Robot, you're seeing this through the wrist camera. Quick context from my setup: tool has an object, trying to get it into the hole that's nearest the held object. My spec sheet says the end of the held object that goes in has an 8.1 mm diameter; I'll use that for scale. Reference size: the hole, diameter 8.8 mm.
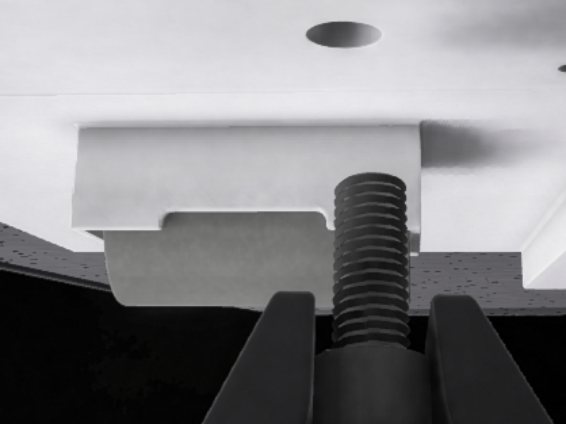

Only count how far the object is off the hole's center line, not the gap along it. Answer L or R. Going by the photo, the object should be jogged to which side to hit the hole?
L
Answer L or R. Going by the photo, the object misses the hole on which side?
R
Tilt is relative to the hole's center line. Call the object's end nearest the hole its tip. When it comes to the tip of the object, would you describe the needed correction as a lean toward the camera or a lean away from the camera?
Toward
